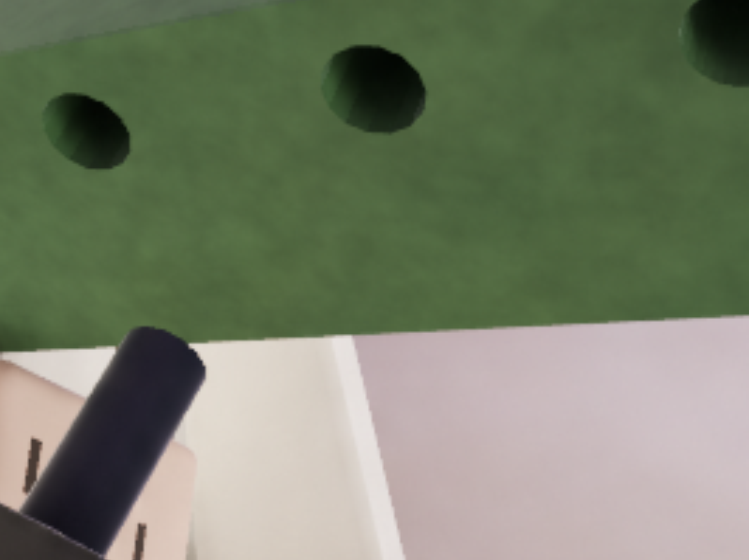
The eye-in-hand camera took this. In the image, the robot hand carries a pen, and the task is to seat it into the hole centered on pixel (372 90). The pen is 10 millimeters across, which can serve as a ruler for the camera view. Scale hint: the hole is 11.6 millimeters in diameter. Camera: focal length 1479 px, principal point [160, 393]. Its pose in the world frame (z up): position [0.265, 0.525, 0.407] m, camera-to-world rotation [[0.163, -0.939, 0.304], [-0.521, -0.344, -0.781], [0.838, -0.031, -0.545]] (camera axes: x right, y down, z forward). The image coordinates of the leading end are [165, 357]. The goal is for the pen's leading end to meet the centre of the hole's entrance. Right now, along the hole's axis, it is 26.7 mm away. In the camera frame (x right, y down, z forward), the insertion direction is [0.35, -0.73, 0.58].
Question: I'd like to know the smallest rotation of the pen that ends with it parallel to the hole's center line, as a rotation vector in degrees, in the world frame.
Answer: [3, 6, -2]
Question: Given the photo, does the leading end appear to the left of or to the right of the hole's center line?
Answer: left
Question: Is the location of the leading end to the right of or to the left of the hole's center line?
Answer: left
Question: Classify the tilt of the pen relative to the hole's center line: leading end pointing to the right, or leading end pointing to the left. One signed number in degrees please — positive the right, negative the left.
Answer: 4
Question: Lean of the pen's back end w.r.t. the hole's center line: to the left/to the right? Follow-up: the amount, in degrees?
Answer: left, 4°
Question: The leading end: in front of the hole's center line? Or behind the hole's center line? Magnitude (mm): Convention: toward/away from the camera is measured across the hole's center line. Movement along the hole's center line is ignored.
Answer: behind, 22.9 mm
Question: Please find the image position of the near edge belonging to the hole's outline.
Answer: [392, 51]
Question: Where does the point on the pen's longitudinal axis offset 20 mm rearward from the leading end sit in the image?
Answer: [80, 502]
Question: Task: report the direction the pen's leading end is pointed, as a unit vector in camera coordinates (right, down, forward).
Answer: [0.43, -0.75, 0.50]
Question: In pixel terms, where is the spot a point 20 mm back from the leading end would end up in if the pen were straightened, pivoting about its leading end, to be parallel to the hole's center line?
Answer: [95, 500]
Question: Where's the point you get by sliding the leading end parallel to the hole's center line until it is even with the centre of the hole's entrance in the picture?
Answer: [243, 197]
